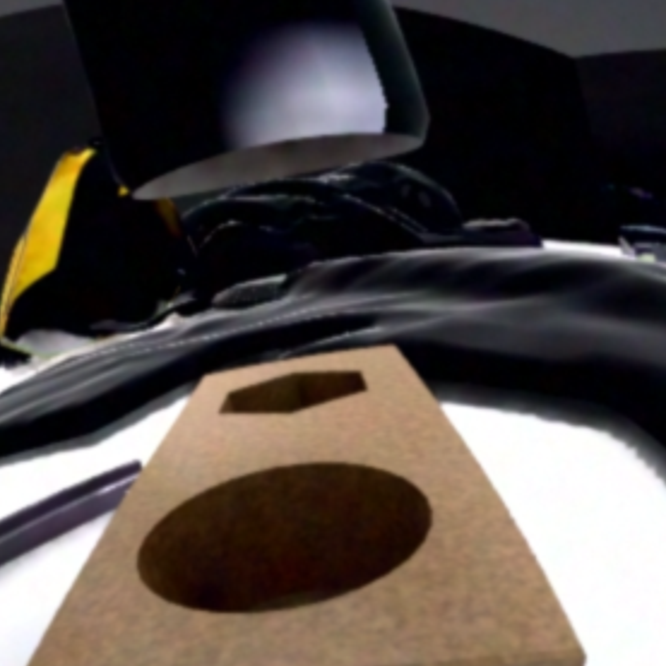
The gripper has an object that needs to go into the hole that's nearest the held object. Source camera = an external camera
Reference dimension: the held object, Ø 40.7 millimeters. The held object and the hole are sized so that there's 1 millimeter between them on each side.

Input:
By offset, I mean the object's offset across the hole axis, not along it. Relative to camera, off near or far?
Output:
Far

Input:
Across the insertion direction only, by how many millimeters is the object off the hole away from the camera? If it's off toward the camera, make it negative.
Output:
+9.0 mm

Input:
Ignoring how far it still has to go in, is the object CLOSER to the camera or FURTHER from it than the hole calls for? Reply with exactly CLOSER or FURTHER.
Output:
FURTHER

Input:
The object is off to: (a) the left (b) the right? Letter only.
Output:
b

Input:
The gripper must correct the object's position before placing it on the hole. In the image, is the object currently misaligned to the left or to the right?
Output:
To the right

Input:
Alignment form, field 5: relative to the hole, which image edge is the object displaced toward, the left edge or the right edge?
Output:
Right edge
